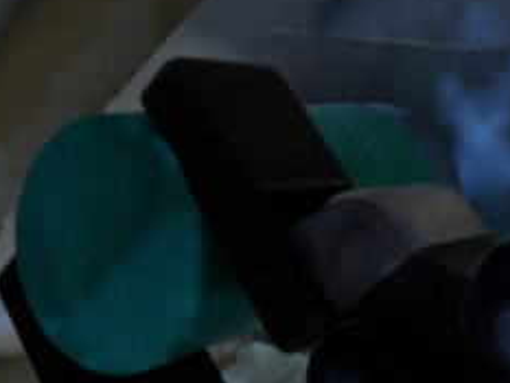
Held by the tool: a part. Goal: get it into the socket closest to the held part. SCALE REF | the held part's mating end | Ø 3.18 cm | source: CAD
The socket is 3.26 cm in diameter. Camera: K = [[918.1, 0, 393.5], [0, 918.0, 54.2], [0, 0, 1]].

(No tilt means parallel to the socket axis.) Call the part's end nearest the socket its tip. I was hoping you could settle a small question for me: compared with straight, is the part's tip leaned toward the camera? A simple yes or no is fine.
Yes

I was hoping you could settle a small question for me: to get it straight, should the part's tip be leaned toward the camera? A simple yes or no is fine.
No

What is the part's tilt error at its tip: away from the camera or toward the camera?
The tip is off by 3° toward the camera.

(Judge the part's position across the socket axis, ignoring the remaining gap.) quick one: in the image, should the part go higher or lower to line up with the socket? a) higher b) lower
b
